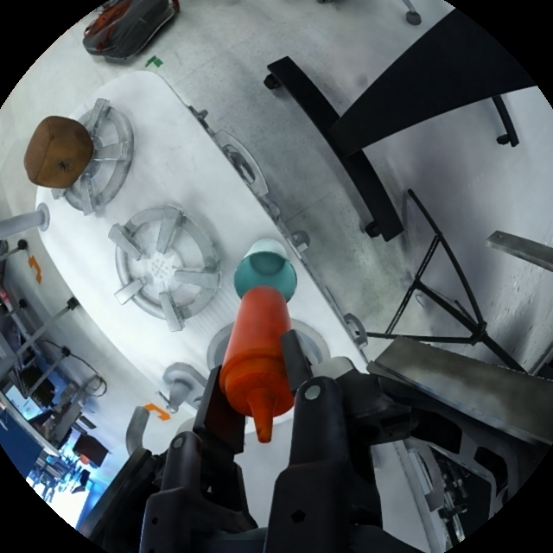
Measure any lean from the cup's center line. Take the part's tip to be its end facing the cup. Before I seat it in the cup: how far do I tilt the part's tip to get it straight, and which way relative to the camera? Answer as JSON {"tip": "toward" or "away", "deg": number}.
{"tip": "toward", "deg": 6}
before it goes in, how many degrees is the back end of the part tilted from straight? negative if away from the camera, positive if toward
+6°
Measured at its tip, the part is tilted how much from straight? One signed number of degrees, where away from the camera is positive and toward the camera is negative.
+6°
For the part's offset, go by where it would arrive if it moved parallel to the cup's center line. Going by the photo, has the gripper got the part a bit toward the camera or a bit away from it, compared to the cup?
A bit away from the camera, 17.0 mm.
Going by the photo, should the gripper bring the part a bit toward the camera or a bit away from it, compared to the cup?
A bit toward the camera, 17.0 mm.
